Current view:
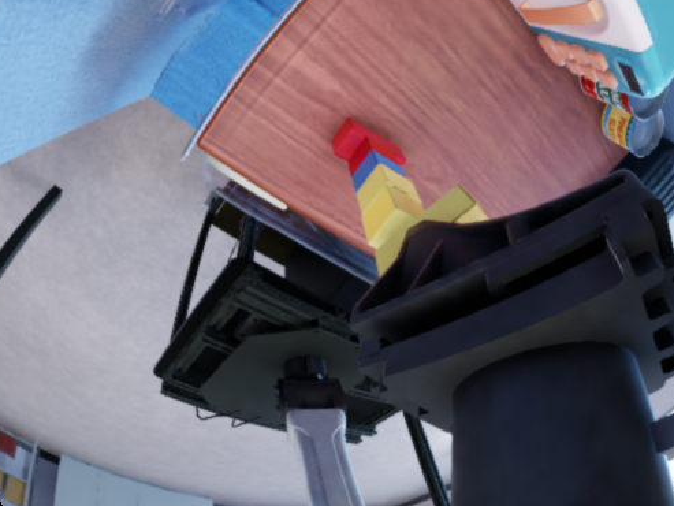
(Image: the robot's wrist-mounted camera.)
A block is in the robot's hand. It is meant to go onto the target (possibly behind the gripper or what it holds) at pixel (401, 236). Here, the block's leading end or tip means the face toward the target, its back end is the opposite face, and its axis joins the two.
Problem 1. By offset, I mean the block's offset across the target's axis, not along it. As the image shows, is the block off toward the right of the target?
Yes

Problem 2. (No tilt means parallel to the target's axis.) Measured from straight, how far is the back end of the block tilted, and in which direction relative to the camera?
11°, toward the camera

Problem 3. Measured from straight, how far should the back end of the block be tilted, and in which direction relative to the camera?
11°, away from the camera

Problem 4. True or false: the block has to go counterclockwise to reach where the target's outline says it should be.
True.

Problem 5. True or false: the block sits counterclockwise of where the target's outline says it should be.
False.

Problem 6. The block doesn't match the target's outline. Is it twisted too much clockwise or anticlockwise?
clockwise
